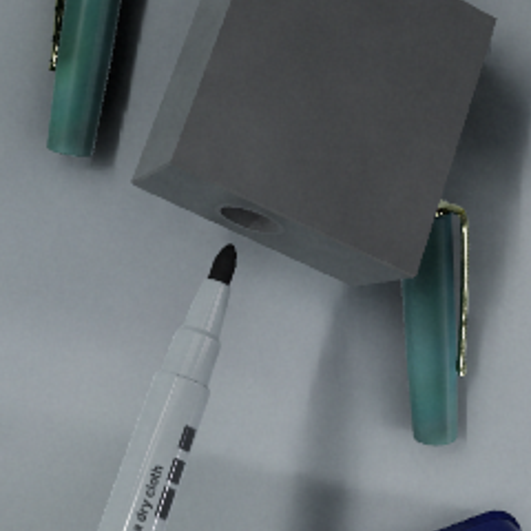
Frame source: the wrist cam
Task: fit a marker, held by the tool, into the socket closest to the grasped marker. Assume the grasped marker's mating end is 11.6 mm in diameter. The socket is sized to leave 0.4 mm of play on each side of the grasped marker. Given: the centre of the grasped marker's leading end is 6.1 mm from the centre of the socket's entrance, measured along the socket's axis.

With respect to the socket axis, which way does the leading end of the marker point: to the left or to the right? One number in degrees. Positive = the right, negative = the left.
-0.2
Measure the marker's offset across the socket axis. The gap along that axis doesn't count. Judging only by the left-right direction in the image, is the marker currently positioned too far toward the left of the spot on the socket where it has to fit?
Yes
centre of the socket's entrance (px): [249, 219]
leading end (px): [231, 244]
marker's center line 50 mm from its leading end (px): [147, 485]
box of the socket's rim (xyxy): [220, 206, 279, 232]
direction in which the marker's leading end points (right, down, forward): [0.35, -0.91, 0.23]
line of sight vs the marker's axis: 73.9°
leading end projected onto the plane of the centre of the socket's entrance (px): [241, 217]
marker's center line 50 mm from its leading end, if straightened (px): [146, 485]
